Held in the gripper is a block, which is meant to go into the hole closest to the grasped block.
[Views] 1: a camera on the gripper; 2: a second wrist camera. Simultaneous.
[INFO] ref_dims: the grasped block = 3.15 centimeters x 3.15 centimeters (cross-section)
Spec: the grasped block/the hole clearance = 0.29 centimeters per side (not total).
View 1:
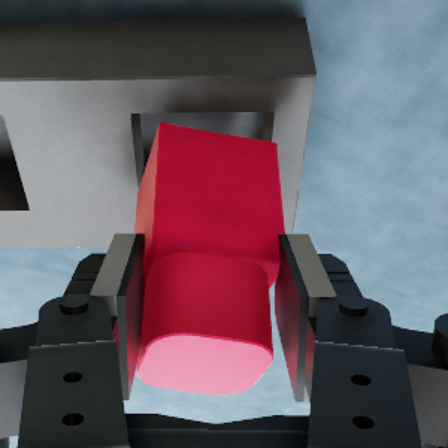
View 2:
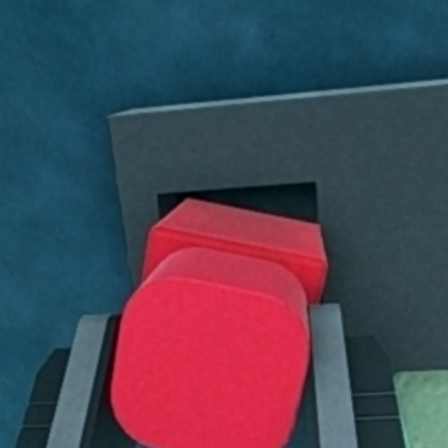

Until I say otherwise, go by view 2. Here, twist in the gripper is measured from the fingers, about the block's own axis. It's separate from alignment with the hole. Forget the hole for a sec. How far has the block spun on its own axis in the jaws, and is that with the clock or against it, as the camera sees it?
15.4 degrees with the clock

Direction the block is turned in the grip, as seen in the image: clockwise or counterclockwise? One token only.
clockwise

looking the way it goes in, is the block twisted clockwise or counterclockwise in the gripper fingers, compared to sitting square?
clockwise

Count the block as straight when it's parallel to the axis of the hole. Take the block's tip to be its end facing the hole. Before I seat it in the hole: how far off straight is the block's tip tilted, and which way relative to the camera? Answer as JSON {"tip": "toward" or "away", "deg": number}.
{"tip": "away", "deg": 3.6}

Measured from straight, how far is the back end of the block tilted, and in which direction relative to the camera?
3.6°, toward the camera

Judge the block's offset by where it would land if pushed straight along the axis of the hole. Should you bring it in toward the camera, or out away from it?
In toward the camera

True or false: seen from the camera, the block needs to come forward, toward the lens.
True

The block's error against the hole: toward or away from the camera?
Away

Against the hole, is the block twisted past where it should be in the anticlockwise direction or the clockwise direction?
clockwise

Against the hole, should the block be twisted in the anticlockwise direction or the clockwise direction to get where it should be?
anticlockwise

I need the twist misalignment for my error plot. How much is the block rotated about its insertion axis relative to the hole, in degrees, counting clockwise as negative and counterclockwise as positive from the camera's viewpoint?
-15.5°
